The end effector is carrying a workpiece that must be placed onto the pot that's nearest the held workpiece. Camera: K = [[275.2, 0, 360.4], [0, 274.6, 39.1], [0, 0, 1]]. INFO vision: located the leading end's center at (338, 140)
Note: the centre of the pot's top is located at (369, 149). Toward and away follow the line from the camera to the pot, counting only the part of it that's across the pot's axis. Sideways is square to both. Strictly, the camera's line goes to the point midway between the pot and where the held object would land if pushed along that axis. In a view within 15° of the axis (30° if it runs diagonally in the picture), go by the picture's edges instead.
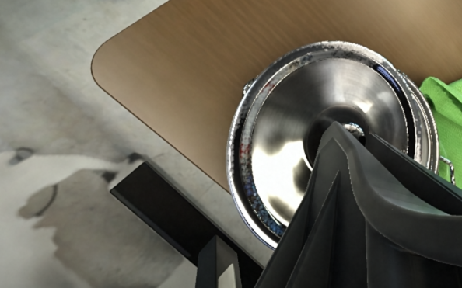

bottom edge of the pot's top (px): (345, 256)
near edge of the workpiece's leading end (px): (235, 112)
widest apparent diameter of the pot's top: 198 px
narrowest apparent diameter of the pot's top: 161 px
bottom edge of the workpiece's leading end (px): (306, 259)
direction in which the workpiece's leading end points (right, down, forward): [-0.44, 0.21, 0.87]
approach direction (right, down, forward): [-0.45, 0.22, 0.87]
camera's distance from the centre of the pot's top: 16.3 cm
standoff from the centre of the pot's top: 10.2 mm
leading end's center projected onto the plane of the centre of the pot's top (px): (331, 138)

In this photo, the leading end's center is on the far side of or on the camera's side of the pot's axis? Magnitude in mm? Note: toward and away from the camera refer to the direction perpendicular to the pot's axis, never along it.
camera's side, 23.7 mm

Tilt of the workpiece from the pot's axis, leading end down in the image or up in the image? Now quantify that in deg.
0 degrees
